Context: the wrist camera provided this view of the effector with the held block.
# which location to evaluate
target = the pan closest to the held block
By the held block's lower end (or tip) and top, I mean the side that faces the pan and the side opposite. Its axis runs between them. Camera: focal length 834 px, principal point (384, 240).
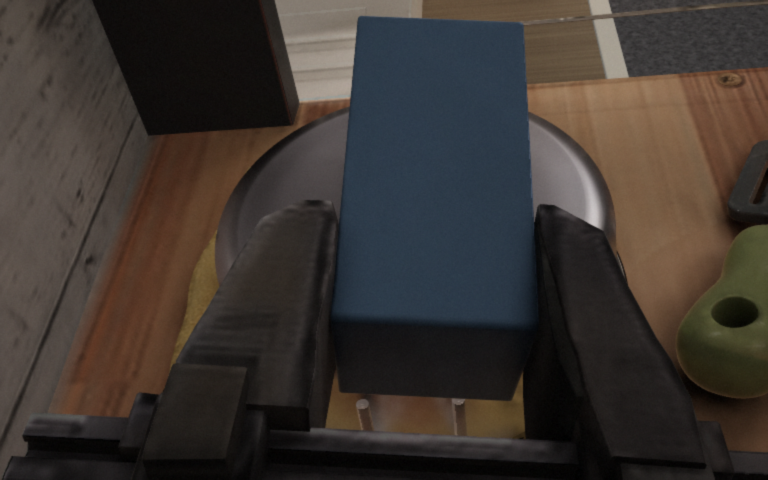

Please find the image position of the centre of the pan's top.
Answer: (407, 202)
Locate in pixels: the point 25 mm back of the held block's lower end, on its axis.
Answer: (436, 169)
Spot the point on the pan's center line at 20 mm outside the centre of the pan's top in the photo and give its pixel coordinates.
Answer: (397, 131)
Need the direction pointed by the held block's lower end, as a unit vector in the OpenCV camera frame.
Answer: [-0.01, 0.52, 0.85]
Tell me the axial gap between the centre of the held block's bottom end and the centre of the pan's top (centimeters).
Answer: 1.18 cm
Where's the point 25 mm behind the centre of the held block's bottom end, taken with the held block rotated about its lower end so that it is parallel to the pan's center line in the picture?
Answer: (415, 145)
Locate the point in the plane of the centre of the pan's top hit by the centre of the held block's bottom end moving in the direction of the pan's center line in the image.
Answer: (434, 287)
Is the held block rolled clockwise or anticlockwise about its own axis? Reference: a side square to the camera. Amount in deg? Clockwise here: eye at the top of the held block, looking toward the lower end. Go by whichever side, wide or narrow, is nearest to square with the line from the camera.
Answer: Anticlockwise, 3.7°
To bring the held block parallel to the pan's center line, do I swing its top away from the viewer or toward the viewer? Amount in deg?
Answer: Away, 13.9°
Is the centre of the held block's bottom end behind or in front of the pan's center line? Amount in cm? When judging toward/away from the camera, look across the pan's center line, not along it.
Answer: In front, 2.61 cm
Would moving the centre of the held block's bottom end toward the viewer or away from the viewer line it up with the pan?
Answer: Away
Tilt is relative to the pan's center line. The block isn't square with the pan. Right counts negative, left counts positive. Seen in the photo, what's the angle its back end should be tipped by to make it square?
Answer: 6.5°
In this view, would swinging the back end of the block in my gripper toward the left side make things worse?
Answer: No
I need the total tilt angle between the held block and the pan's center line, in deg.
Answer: 15.3°
